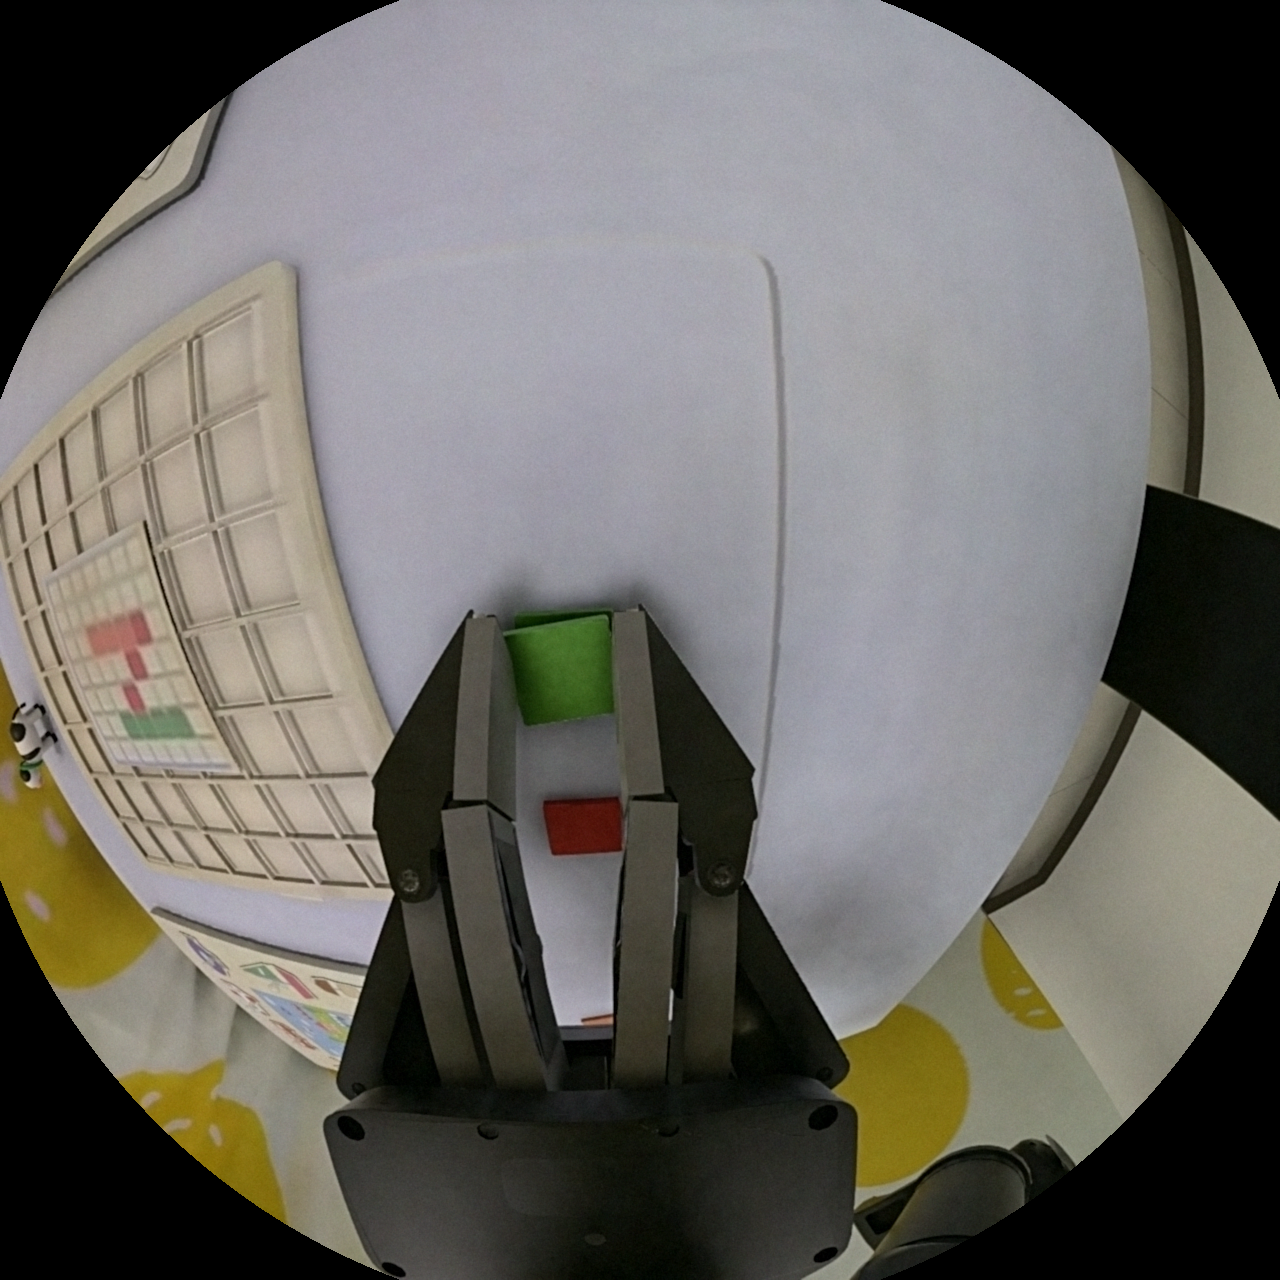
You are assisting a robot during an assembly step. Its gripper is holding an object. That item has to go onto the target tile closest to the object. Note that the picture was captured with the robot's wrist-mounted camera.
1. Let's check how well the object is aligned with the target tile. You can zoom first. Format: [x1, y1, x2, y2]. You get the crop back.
[480, 570, 710, 800]
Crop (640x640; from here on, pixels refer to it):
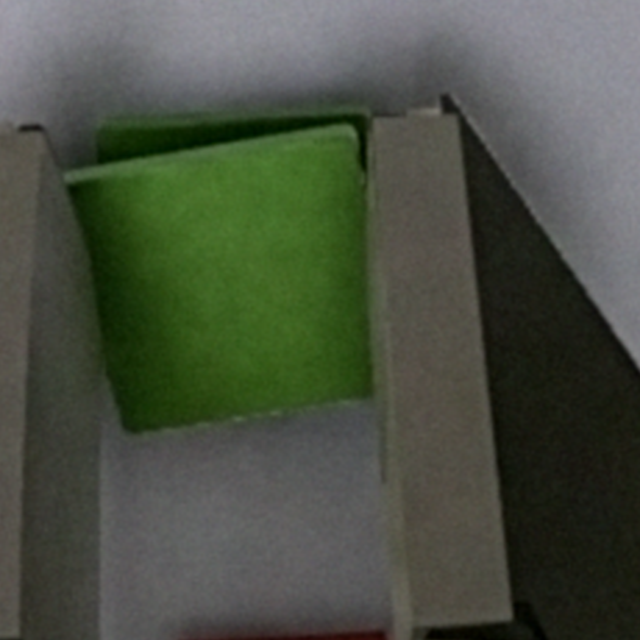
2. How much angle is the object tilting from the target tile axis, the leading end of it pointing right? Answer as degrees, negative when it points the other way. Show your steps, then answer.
Leading end at (232, 279)
10 mm back along its center line: (228, 339)
If it were straight, that would be at (230, 336)
The difference has a component of 1.4 px left
At about 12.33 px/mm, that's 1.4 / 12.33 = 0.1 mm
Its back end leans asin(0.1 / 10) = 1° that way, so its leading end points right
So: 1
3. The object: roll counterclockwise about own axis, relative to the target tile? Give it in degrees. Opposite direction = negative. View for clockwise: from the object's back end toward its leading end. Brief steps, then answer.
Across its leading end, its midline runs from (92, 302) to (377, 255)
Matched to the target tile, that would run from (88, 285) to (379, 273)
So it's rolled about 8° counterclockwise
So: 8
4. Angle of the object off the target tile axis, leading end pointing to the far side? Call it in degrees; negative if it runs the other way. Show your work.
If it were straight, the object would be seen about 27° from end-on
It's seen about 29° from end-on
Its back end leans 29 - 27 = 2° to the far side, so its leading end points to the near side
So: -2
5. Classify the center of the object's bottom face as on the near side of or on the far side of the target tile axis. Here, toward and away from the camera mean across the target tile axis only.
Near side
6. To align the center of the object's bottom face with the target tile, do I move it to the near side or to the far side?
Far side
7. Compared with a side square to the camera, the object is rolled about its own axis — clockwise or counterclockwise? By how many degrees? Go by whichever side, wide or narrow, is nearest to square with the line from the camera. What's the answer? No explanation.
Counterclockwise, 16 degrees
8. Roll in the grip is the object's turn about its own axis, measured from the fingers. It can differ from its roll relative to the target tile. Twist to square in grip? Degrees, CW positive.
+8°
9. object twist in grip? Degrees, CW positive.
-8°
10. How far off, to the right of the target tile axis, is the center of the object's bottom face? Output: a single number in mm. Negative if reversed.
-0.6
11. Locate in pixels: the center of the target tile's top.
(240, 246)
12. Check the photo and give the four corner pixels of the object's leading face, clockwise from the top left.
(55, 172), (353, 120), (399, 376), (128, 419)
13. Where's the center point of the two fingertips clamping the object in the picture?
(222, 223)
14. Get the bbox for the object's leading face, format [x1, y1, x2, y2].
[55, 120, 399, 419]
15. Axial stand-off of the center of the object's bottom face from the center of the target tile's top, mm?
11.0 mm
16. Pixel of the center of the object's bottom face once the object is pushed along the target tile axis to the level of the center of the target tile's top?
(235, 226)
